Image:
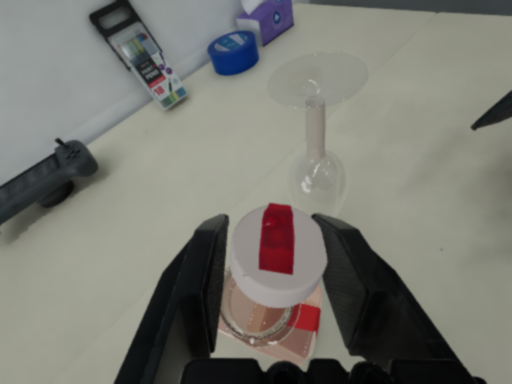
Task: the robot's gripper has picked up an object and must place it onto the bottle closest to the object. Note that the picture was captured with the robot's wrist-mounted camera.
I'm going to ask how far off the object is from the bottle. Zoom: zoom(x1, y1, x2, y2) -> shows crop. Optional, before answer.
zoom(140, 150, 370, 380)
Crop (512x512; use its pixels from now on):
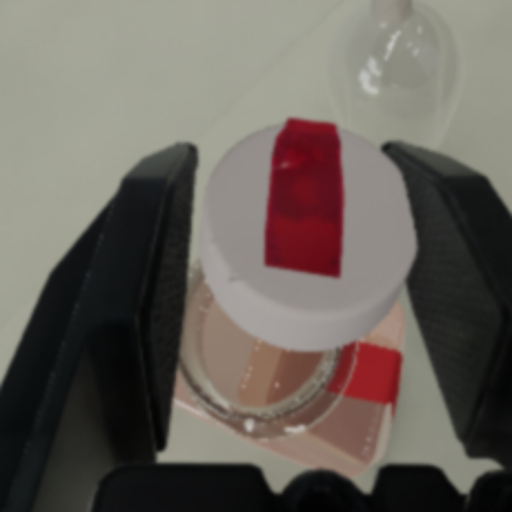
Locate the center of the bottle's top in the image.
(251, 316)
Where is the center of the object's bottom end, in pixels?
(303, 240)
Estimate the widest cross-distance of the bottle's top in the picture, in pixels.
186 px
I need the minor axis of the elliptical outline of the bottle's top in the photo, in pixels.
168 px
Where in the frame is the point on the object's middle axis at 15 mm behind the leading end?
(311, 203)
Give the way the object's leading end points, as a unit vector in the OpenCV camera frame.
[-0.03, 0.64, 0.76]
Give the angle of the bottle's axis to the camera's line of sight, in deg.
18 degrees
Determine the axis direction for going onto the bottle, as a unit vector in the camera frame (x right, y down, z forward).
[0.22, 0.56, 0.80]
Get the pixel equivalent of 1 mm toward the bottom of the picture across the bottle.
5.2
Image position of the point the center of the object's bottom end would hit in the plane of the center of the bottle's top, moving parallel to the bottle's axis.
(310, 256)
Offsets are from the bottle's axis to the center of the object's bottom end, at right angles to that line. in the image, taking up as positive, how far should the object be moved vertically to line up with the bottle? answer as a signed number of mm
-11.2 mm
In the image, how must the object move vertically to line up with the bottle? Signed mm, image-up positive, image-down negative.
-11.2 mm
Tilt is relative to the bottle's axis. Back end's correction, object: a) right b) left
b
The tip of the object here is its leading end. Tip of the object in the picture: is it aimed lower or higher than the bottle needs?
lower
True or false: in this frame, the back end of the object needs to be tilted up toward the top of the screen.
False
